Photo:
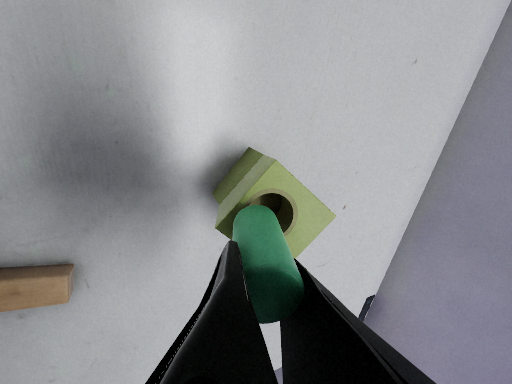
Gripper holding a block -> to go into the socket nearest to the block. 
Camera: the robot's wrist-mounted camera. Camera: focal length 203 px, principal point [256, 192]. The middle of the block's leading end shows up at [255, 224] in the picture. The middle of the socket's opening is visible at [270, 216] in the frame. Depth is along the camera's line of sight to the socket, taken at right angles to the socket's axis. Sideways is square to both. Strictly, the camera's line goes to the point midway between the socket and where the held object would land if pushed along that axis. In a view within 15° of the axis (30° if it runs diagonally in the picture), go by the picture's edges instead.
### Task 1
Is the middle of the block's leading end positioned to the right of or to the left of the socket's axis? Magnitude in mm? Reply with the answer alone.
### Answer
Left, 11.7 mm
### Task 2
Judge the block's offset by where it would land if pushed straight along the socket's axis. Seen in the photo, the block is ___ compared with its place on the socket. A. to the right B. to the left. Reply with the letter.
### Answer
B
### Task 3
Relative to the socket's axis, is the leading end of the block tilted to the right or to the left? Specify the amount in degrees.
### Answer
Right, 3 degrees
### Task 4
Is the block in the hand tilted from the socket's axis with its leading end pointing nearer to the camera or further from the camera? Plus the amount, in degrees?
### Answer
Nearer, 4 degrees
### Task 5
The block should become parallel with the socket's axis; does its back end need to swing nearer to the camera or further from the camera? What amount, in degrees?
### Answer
Nearer, 4 degrees
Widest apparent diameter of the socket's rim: 48 px
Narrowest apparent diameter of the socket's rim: 44 px
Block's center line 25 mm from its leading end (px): [258, 245]
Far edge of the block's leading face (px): [262, 242]
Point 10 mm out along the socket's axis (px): [273, 221]
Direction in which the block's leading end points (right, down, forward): [-0.08, -0.32, 0.94]
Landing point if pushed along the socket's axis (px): [255, 223]
